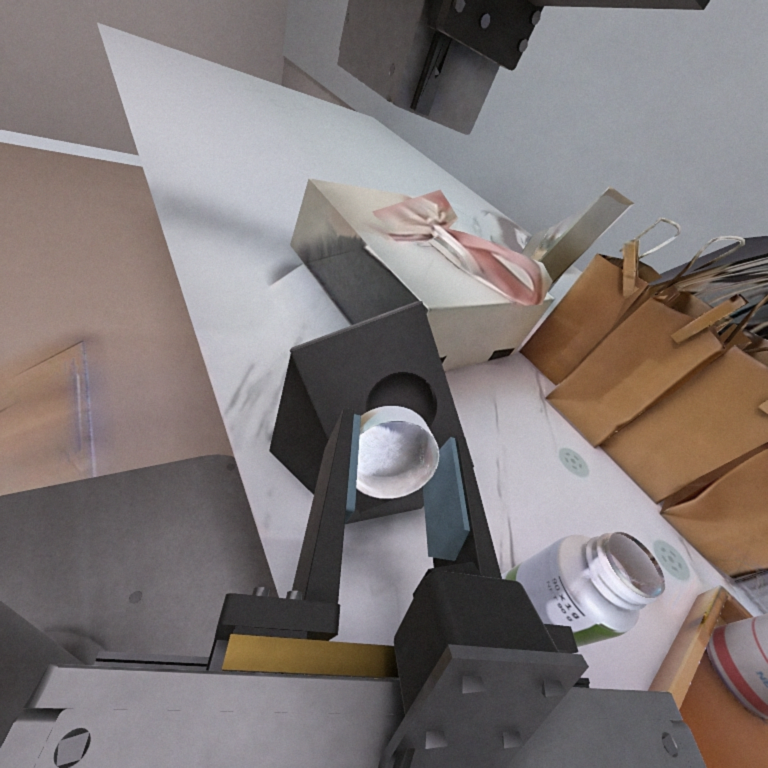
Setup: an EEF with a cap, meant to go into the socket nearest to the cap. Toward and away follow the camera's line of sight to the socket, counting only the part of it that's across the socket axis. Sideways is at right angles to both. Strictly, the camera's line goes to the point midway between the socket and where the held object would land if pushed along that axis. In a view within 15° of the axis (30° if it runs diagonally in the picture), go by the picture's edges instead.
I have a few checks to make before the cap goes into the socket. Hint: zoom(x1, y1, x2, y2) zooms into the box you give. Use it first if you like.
zoom(260, 300, 480, 520)
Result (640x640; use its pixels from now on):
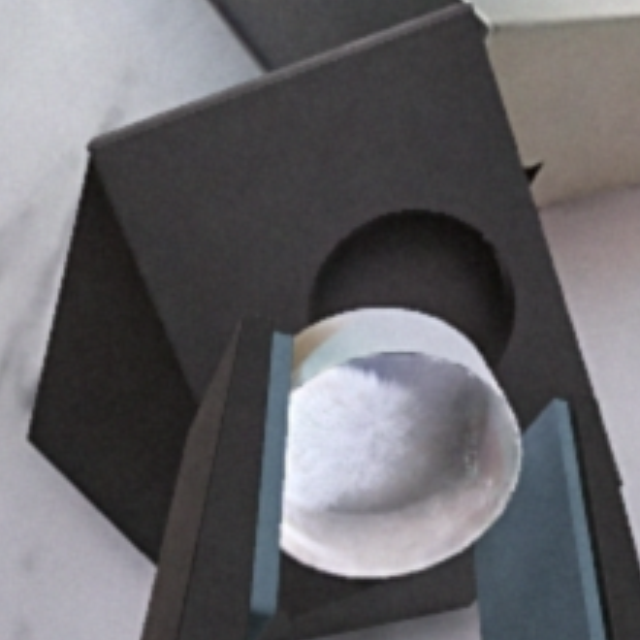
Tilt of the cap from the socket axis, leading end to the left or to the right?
Right
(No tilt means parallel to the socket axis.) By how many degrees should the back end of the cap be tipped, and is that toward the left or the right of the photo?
7°, toward the right.
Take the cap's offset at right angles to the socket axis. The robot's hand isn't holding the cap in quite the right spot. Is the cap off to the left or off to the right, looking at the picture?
It's off to the left.
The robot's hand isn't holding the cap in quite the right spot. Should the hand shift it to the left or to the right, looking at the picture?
It should shift it to the right.
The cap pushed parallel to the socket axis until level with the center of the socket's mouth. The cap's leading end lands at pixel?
(340, 340)
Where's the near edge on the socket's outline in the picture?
(363, 223)
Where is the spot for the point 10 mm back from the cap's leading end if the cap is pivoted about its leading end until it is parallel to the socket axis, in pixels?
(383, 441)
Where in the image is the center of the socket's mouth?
(412, 314)
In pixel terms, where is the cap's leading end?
(372, 415)
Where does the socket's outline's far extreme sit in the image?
(459, 400)
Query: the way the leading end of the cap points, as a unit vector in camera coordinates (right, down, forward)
[-0.13, -0.43, 0.90]
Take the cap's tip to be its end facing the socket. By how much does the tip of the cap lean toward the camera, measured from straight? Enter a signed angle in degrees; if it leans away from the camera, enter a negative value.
11°
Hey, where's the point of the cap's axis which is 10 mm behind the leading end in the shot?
(382, 455)
